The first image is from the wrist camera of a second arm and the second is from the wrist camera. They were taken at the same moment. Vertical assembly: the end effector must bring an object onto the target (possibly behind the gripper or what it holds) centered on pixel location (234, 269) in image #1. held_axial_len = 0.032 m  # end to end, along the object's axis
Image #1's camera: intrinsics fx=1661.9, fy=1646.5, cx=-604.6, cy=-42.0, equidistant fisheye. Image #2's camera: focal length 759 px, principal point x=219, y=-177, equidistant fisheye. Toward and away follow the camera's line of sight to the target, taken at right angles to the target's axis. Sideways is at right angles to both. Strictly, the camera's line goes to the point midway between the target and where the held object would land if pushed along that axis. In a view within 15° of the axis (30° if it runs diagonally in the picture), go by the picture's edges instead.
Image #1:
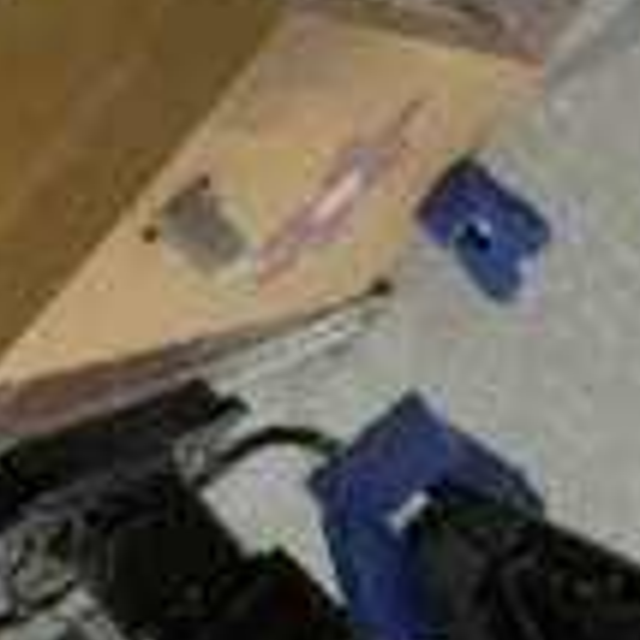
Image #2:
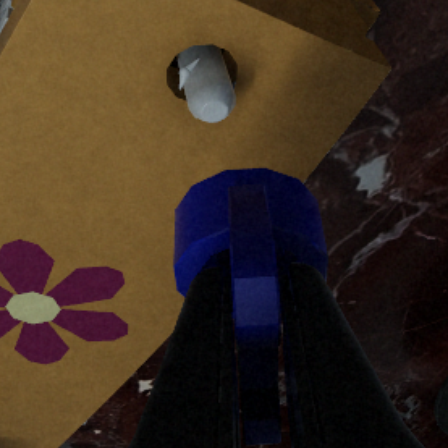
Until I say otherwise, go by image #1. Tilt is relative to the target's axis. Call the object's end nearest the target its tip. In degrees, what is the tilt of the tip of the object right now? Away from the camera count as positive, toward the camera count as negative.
-7°
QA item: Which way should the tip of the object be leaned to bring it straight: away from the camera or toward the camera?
The tip should be leaned 7° away from the camera.
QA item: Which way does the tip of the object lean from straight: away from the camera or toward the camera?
The tip leans 7° toward the camera.
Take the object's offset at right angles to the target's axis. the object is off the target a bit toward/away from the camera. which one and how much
toward, 2 mm
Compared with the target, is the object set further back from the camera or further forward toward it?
Further forward
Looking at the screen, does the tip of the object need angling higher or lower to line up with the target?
Lower
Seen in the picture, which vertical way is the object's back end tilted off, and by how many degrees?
Down, 5°
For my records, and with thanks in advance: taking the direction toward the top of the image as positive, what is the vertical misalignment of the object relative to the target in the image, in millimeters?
-3 mm
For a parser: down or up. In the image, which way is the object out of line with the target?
down
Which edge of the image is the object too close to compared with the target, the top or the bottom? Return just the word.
bottom
